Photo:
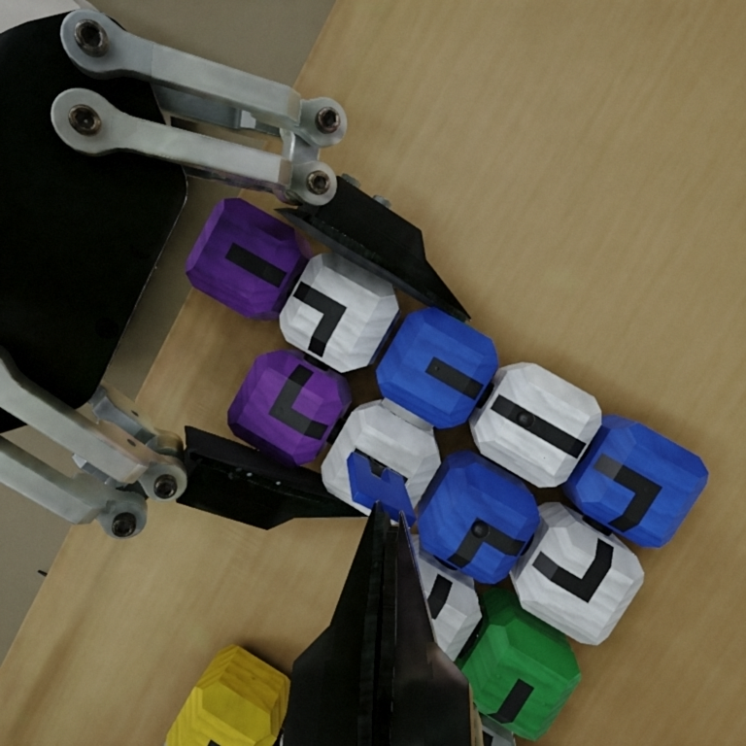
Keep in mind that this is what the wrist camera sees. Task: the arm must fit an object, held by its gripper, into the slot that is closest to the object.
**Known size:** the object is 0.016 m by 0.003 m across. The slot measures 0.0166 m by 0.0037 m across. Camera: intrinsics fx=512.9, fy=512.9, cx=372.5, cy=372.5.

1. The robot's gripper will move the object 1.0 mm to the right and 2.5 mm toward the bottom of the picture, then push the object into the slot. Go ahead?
Not yet. Swing the object's rear end 11.9° to the left and 15.5° toward the top of the picture, pivoting on its leading end. Then make that move, and slide it straight in.

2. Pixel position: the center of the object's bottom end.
(373, 463)

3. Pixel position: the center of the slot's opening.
(378, 469)

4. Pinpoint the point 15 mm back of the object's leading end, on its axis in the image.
(380, 493)

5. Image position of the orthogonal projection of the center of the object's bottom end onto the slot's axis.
(376, 473)

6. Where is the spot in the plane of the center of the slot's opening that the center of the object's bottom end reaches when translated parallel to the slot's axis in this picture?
(374, 460)
